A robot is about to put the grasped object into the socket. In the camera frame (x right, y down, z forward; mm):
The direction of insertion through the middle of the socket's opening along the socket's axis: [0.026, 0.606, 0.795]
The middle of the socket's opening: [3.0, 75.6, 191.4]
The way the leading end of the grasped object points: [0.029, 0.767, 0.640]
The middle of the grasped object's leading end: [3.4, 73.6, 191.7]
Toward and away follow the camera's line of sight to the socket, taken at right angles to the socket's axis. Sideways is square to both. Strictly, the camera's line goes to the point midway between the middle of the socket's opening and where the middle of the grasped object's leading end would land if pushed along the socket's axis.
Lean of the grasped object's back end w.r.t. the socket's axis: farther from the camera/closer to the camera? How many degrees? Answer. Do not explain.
Farther, 12.8°
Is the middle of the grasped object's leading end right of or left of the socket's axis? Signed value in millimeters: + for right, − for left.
1
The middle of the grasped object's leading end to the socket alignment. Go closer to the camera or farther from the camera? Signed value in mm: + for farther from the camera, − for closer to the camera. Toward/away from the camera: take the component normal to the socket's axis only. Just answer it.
-2
